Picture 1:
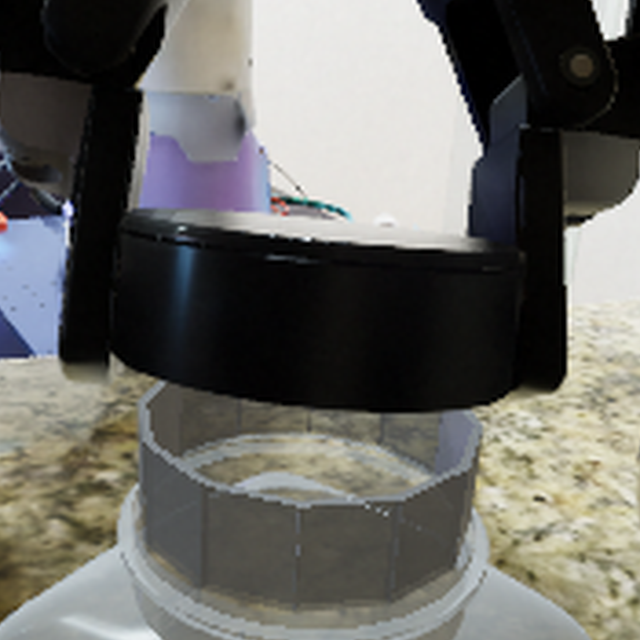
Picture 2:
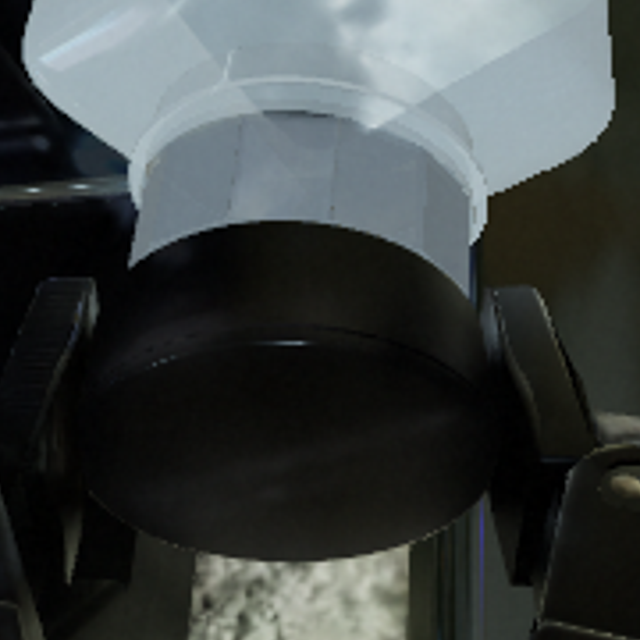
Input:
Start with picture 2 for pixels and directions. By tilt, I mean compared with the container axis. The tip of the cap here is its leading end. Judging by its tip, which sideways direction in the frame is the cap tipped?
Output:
Left
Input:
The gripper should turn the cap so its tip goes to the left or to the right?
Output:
So the tip goes to the right.
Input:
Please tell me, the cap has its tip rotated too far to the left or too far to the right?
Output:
Too far to the left.
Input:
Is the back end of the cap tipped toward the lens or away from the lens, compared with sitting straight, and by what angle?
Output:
Toward the lens, 13.4°
